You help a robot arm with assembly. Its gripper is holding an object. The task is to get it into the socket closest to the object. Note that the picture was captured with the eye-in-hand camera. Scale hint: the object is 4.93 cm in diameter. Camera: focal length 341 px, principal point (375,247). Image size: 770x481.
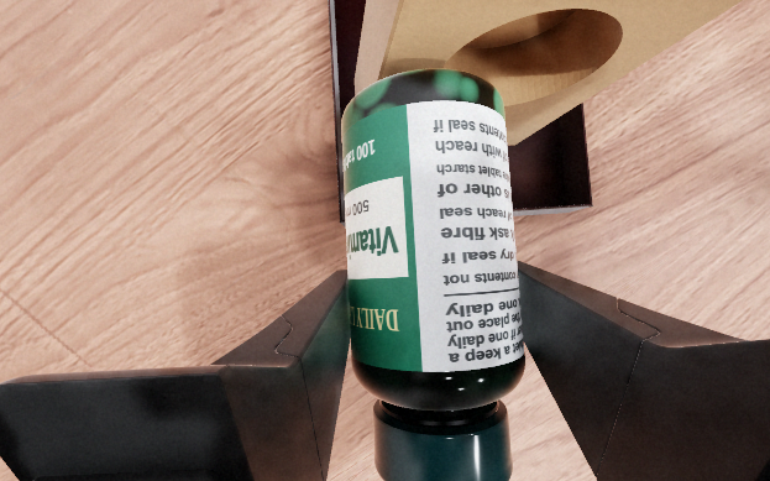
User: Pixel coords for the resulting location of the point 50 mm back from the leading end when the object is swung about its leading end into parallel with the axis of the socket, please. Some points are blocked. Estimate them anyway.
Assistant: (431,266)
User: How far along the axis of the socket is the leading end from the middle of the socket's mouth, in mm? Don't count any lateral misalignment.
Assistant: 7.4 mm
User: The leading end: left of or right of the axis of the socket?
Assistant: left
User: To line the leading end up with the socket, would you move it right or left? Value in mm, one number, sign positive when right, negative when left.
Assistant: 30.7
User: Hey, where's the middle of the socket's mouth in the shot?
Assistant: (520,70)
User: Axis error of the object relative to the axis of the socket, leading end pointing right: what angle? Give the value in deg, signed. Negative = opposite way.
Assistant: 0
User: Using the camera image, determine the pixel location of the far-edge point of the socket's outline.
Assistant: (513,104)
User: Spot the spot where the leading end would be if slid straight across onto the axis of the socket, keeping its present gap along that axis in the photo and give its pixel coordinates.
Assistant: (522,94)
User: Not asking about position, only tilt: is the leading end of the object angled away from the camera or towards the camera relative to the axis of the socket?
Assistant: away
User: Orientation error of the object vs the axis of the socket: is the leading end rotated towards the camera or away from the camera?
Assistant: away
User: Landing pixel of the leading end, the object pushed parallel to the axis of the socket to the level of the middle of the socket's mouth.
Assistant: (417,84)
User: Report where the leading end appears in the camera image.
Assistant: (419,107)
